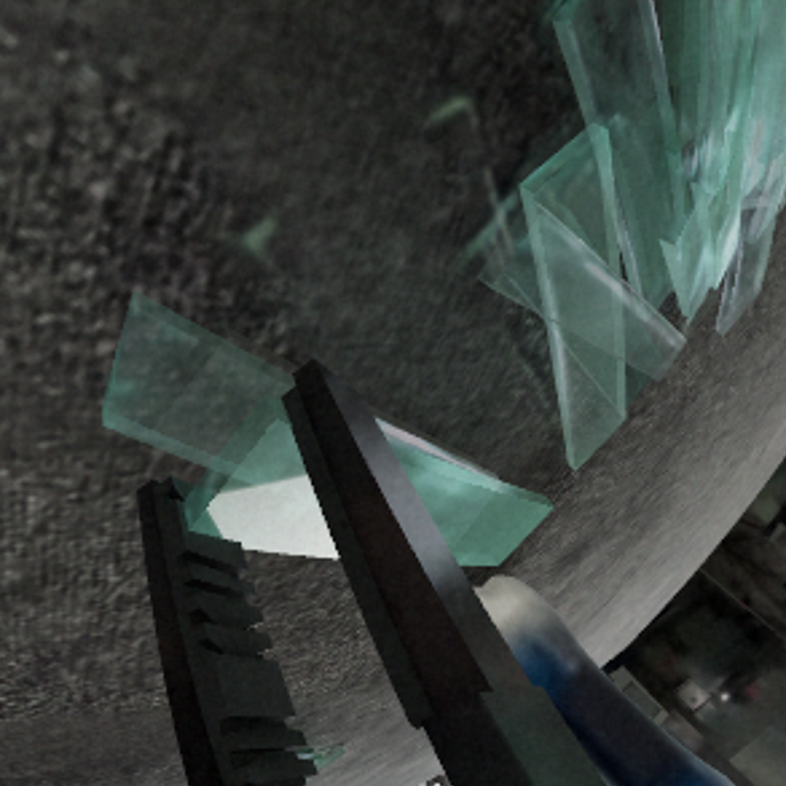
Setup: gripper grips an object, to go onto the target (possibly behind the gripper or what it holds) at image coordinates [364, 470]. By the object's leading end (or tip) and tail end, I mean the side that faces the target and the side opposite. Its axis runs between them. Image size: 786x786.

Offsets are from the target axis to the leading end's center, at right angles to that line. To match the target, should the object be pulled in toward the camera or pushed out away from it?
Pushed out
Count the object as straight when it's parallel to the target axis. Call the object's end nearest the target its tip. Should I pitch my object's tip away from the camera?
Yes.
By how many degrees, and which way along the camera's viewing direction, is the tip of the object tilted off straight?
4° toward the camera
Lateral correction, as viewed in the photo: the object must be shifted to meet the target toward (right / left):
Left
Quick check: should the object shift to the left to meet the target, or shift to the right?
It should shift to the left.
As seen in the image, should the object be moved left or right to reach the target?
Left
